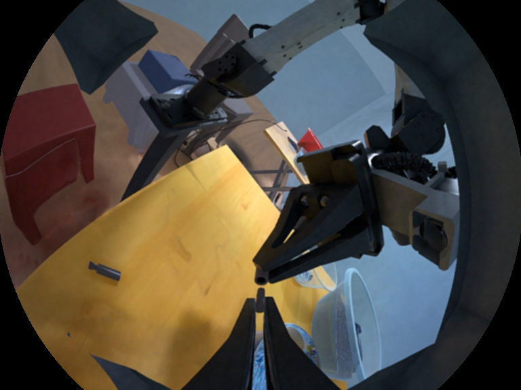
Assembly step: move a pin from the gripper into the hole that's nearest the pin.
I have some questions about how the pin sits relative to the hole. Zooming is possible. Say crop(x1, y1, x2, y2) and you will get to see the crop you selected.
crop(220, 240, 320, 340)
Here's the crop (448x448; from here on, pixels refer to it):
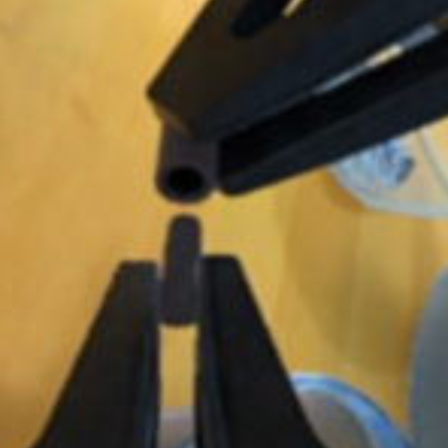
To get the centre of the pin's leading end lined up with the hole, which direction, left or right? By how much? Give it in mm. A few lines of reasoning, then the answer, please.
Leading end at [185, 224], hole at [184, 183]
Gap along the axis ≈ 3.8 mm
Pushed straight in, it lands at [186, 206]
Its miss has a component of 4.0 px right
Scale that way ≈ 7.27 px/mm
Offset = 4.0 / 7.27 = 0.6 mm
So: 0.6 mm left
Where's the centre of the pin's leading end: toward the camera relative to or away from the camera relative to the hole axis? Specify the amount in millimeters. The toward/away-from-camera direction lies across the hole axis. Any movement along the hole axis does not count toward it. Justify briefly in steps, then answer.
Leading end at [185, 224], hole at [184, 183]
Gap along the axis ≈ 3.8 mm
Pushed straight in, it lands at [186, 206]
Its miss has a component of 22.2 px away from the camera
Scale that way ≈ 5.13 px/mm
Offset = 22.2 / 5.13 = 4.3 mm
So: 4.3 mm away
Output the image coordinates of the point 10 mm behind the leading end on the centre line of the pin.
[180, 277]
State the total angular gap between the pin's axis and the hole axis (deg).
1
